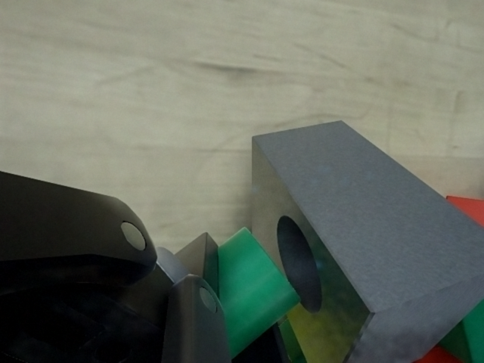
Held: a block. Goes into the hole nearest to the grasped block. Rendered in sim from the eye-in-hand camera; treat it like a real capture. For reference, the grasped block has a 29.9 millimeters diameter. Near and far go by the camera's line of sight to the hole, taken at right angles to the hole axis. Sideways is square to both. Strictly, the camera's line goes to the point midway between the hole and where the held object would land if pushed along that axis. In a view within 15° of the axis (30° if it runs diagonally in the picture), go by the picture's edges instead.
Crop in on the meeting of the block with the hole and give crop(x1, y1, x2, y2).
crop(180, 143, 400, 363)
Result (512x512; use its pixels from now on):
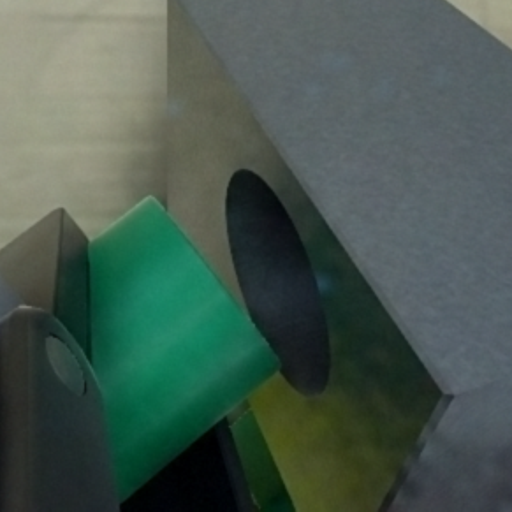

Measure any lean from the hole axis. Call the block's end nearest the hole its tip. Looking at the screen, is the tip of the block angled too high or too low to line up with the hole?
Too high

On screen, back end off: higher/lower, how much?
Lower, 22°

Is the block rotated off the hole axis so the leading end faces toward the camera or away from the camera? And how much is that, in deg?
13 degrees toward

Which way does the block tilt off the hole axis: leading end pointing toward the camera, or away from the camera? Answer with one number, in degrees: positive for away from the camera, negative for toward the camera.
-13

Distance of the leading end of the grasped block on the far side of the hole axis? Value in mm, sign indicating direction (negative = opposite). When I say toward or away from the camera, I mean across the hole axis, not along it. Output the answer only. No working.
3.1

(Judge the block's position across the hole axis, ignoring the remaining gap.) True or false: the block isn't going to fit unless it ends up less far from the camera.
True

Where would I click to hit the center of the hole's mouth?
[269, 278]

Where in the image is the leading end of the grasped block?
[213, 276]

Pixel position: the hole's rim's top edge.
[235, 172]

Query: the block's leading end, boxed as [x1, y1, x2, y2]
[151, 194, 283, 365]

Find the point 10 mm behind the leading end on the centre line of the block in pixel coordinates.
[159, 320]

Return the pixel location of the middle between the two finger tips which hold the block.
[87, 345]

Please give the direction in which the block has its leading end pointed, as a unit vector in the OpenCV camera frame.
[0.79, -0.60, 0.11]

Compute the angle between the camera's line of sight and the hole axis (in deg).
71

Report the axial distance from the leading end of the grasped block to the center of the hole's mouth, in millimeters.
7.0

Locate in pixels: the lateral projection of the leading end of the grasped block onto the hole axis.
[224, 292]

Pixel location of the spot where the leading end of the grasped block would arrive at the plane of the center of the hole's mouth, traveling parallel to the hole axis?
[257, 263]
